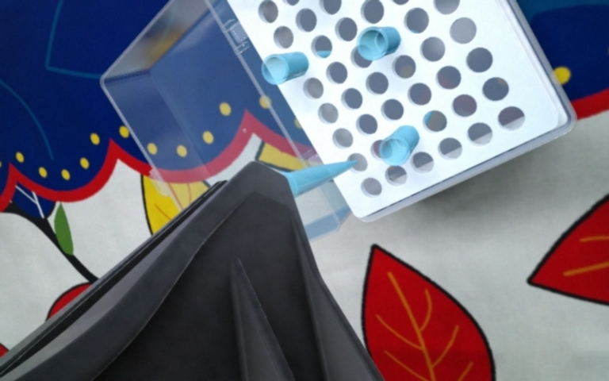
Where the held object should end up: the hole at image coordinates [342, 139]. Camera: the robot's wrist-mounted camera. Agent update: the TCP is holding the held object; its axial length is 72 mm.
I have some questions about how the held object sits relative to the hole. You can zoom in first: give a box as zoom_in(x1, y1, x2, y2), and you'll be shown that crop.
zoom_in(300, 110, 420, 230)
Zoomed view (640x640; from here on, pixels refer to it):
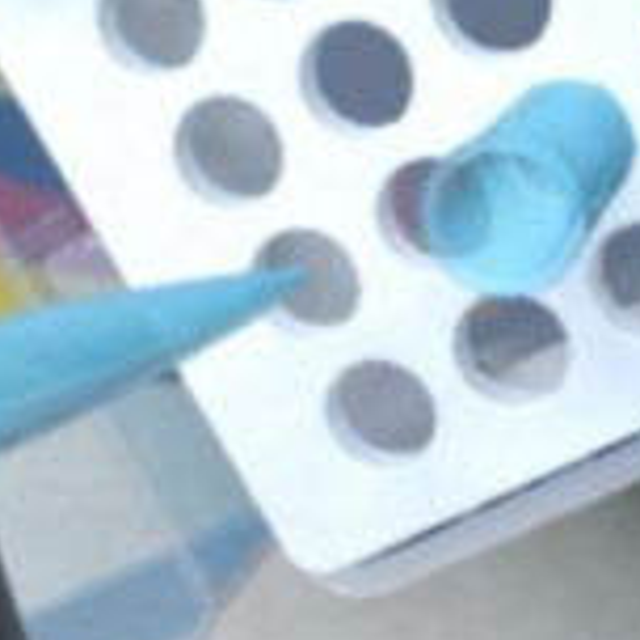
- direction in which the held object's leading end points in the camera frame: [0.45, -0.18, 0.87]
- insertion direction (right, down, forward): [0.39, -0.32, 0.86]

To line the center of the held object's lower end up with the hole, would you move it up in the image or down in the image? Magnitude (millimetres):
up, 6.1 mm

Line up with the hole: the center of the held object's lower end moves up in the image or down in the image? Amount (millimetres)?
up, 6.1 mm
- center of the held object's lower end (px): [296, 278]
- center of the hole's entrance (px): [227, 154]

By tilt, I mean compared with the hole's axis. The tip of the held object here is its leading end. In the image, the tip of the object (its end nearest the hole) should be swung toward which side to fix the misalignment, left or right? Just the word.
left

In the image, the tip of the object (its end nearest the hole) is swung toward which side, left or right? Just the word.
right

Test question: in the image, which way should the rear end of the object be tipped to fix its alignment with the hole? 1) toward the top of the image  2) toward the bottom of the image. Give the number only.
2

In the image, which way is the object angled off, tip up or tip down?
Tip down
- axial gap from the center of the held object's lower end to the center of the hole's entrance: 6.3 mm
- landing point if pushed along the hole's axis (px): [324, 253]
